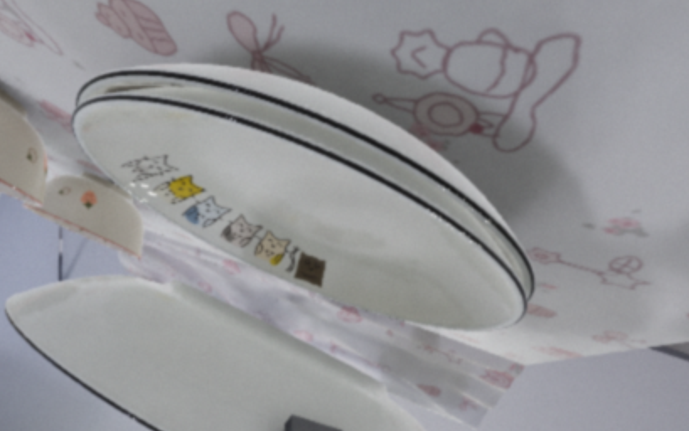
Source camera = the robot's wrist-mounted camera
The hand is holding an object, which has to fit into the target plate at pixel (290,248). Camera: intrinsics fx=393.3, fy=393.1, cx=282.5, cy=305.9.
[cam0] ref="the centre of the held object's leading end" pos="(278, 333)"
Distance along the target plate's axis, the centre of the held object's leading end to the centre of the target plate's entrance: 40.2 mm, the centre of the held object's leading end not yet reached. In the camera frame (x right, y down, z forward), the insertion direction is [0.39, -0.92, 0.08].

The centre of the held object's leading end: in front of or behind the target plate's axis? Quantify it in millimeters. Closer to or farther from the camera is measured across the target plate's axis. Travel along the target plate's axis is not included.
Unclear from this view: probably between 7.0 mm in front and 8.0 mm behind. A closer look or another angle would help.
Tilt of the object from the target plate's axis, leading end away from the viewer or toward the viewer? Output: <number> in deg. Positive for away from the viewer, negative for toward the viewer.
1
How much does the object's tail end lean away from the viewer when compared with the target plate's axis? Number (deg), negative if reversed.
-1
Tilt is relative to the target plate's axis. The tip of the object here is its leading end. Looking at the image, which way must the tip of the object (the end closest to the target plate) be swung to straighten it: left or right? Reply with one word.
left
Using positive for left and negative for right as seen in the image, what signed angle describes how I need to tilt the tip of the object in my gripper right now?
4°
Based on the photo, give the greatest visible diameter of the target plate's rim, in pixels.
468
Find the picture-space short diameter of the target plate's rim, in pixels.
122
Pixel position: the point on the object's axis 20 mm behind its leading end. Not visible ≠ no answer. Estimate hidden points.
(259, 371)
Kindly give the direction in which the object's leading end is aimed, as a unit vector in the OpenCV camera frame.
[0.45, -0.89, 0.09]
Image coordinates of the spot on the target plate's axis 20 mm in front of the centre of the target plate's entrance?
(274, 285)
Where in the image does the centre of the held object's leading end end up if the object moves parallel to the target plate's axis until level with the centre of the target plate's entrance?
(311, 256)
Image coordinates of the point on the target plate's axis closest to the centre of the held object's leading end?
(258, 324)
